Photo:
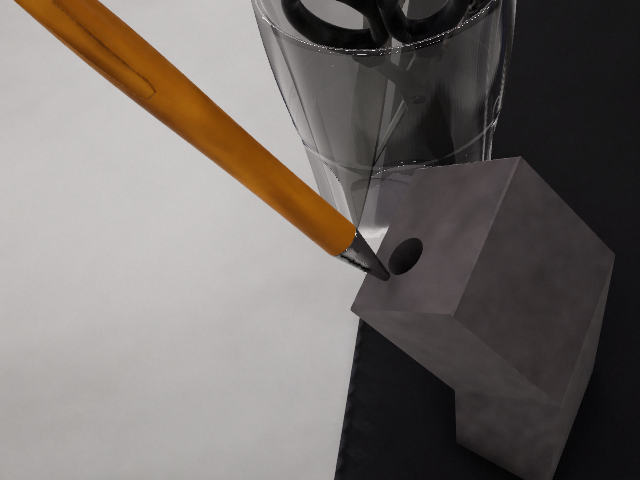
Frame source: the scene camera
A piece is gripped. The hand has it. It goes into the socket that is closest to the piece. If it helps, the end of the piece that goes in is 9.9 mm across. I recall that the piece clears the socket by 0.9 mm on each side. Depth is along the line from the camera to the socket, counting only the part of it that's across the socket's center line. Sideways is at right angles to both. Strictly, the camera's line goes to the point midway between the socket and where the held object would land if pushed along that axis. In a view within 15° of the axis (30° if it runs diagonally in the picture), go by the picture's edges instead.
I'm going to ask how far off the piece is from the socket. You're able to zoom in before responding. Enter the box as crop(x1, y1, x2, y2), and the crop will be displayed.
crop(280, 140, 480, 340)
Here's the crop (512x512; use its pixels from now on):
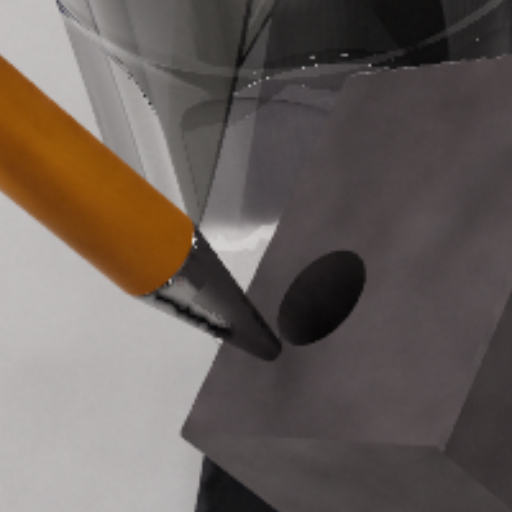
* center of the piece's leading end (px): (274, 352)
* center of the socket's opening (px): (320, 297)
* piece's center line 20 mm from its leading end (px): (145, 245)
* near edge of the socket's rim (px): (346, 318)
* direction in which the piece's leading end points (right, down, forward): [0.67, 0.55, 0.49]
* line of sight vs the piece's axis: 56 deg
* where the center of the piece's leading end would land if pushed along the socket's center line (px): (285, 361)
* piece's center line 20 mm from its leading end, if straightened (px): (145, 247)

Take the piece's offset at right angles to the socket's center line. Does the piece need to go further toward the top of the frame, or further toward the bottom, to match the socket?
Further toward the top

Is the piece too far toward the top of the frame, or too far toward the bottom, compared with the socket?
Too far toward the bottom

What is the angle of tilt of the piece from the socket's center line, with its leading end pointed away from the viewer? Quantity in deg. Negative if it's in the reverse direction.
-1
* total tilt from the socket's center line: 1 deg
